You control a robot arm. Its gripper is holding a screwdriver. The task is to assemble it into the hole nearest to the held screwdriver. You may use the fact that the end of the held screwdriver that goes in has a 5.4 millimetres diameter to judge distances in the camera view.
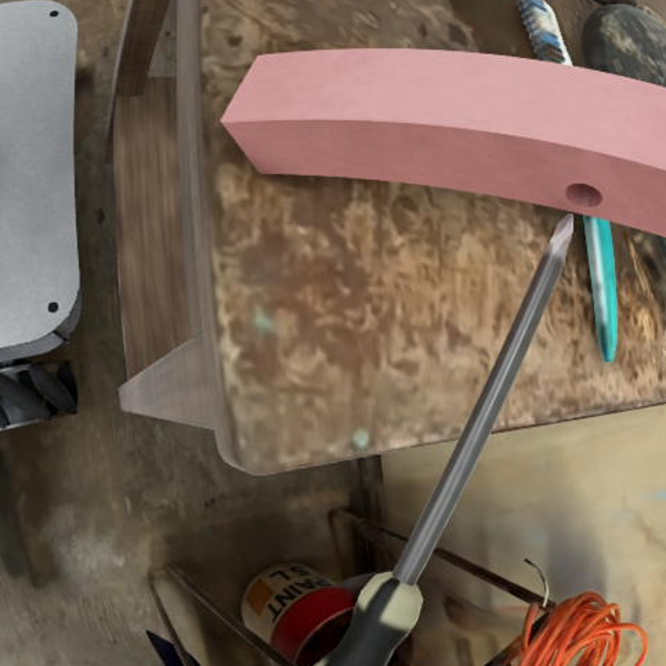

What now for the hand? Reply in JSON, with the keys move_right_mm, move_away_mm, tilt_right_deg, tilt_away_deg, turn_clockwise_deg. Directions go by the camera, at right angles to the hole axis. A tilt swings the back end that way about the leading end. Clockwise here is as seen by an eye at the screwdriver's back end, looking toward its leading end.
{"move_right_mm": 2.2, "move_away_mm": -3.3, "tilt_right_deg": 10, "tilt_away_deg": 0, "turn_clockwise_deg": 0}
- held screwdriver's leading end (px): (571, 214)
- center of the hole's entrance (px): (583, 195)
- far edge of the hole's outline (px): (581, 206)
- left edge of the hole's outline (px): (564, 191)
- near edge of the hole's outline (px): (585, 184)
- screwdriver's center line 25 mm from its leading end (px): (535, 300)
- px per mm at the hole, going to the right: 4.3
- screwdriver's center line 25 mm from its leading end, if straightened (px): (553, 305)
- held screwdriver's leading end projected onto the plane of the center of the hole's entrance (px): (573, 201)
